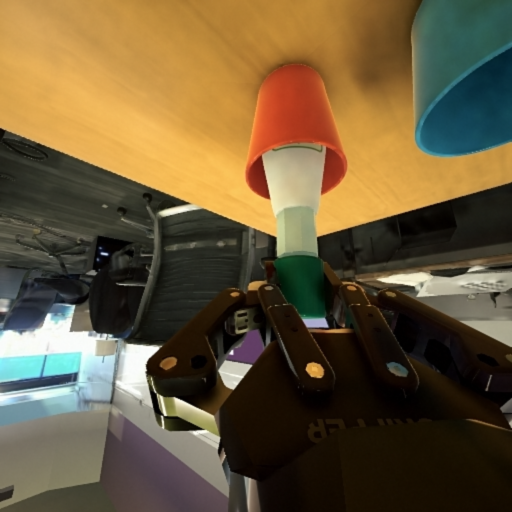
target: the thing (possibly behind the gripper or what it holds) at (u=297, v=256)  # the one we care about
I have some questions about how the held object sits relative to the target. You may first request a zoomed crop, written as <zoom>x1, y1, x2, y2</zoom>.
<zoom>270, 240, 370, 340</zoom>
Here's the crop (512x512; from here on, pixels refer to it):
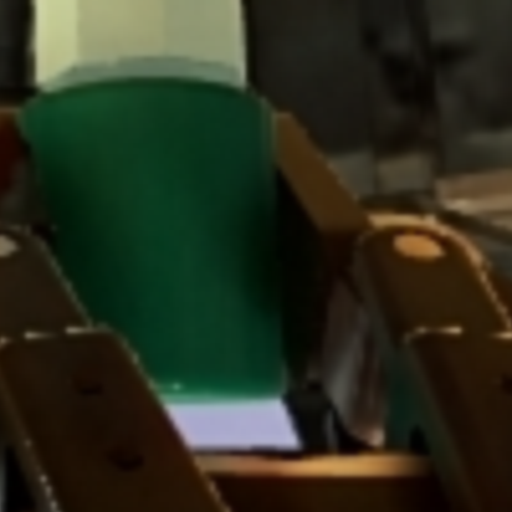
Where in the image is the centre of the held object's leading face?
(143, 109)
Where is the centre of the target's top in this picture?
(141, 86)
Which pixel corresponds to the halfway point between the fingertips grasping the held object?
(123, 172)
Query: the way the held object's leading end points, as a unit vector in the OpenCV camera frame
[0.03, -0.96, 0.29]
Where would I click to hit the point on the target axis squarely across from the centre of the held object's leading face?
(143, 113)
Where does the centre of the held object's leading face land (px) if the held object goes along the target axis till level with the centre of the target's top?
(141, 83)
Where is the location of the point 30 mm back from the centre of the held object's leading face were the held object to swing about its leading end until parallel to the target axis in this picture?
(153, 333)
